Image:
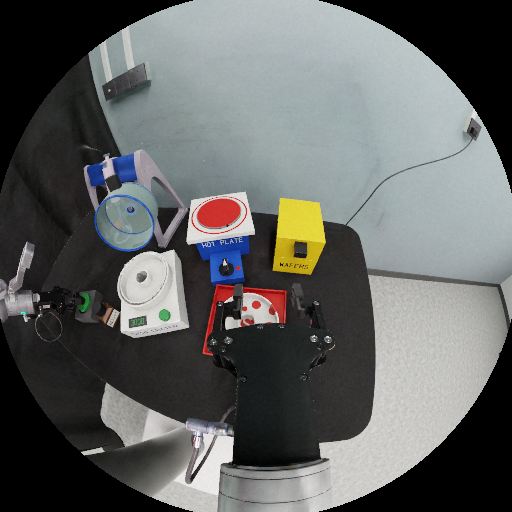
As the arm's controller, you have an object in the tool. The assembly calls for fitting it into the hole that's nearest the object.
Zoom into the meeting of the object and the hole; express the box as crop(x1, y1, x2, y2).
crop(20, 260, 120, 360)
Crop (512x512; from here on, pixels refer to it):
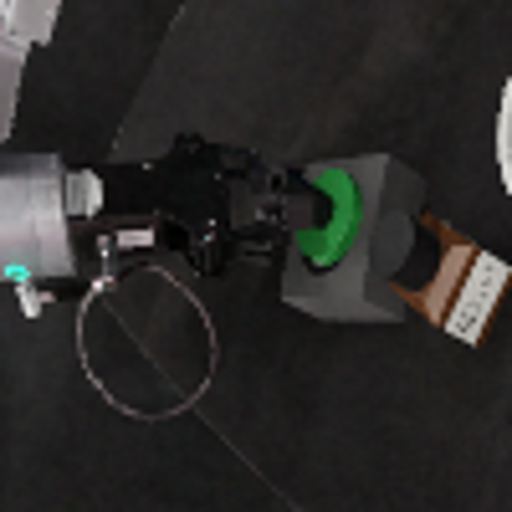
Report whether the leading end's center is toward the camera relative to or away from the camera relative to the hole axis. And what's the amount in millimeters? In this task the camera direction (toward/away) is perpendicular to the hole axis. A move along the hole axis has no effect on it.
Hard to tell from this view: somewhere between 16 mm toward and 7 mm away. I'd look again from closer, or from another side.
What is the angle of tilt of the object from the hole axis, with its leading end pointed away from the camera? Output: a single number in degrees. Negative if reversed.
0
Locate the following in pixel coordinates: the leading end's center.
[333, 219]
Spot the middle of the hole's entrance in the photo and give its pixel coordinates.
[328, 228]
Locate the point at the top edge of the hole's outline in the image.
[347, 184]
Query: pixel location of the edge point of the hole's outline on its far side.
[306, 213]
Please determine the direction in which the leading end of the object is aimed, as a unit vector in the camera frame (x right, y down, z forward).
[0.01, 0.56, 0.83]
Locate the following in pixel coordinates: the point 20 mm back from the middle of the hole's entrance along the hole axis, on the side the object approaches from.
[304, 213]
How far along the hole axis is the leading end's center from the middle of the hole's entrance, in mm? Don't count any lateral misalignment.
Hard to tell from this far: roughly 0 to 50 mm. A closer look would settle it.
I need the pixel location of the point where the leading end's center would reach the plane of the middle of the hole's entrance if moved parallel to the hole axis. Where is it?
[338, 222]
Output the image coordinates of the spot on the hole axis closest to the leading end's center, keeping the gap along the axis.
[323, 224]
